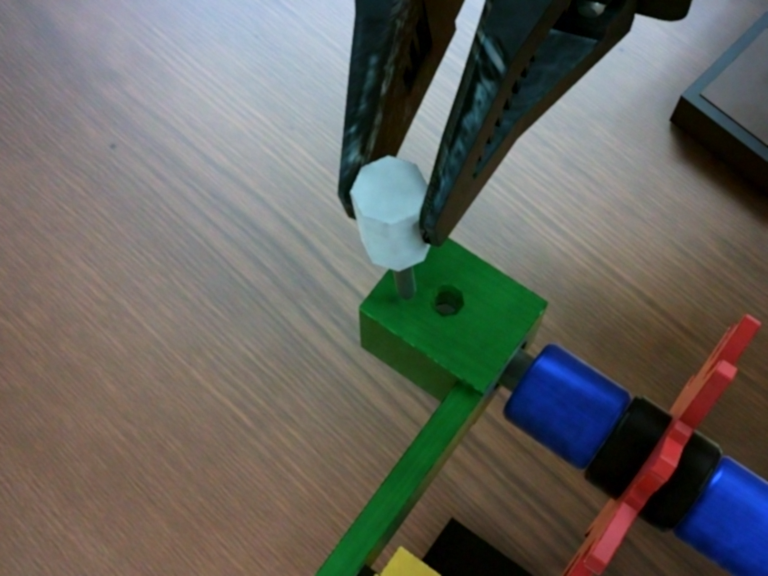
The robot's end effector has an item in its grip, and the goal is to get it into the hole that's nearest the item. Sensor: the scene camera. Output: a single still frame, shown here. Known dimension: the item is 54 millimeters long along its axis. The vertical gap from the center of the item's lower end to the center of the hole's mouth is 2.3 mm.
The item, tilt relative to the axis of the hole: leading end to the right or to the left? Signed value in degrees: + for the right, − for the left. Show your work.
Leading end at (407, 297)
50 mm back along its center line: (391, 199)
If it were straight, that would be at (412, 201)
The difference has a component of 22.1 px to the left
At about 5.14 px/mm, that's 22.1 / 5.14 = 4.3 mm
Its upper end leans asin(4.3 / 50) = 5° that way, so its leading end points to the right
Final answer: 5

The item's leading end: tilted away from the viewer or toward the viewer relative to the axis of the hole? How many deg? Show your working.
If it were straight, the item would be seen about 22° from end-on
It's seen about 23° from end-on
Its upper end leans 23 - 22 = 1° away from the viewer, so its leading end points toward the viewer
Final answer: Toward, 1 deg

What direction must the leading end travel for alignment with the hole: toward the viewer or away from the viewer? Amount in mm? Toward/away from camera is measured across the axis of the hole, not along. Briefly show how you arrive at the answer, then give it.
Leading end at (407, 297), hole at (446, 300)
Gap along the axis ≈ 2.3 mm
Pushed straight in, it lands at (407, 300)
Its miss has a component of 4.4 px toward the viewer
Scale that way ≈ 3.9 px/mm
Offset = 4.4 / 3.9 = 1.1 mm
Final answer: Away, 1.1 mm

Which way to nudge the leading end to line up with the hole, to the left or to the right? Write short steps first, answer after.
Leading end at (407, 297), hole at (446, 300)
Gap along the axis ≈ 2.3 mm
Pushed straight in, it lands at (407, 300)
Its miss has a component of 39.1 px to the left
Scale that way ≈ 4.2 px/mm
Offset = 39.1 / 4.2 = 9.3 mm
Final answer: Right

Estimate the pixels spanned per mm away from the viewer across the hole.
3.9

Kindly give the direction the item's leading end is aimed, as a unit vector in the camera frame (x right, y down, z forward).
[0.08, 0.39, 0.92]
